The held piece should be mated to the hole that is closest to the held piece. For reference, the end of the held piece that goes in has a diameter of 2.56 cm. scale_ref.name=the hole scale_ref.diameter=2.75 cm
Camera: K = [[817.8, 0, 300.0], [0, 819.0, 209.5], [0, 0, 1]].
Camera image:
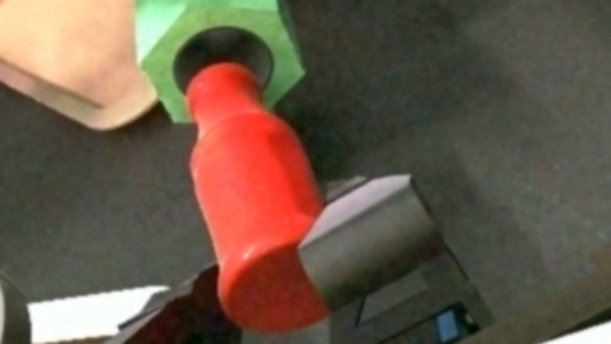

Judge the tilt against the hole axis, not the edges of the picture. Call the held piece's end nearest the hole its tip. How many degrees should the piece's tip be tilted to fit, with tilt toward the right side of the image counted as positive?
7°
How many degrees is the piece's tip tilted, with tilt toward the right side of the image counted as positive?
-7°
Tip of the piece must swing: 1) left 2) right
2
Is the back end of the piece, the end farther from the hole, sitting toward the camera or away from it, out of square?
Toward the camera
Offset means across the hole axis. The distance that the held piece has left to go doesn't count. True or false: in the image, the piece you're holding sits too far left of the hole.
True
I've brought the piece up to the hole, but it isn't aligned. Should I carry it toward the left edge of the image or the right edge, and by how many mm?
The right edge, 1 mm
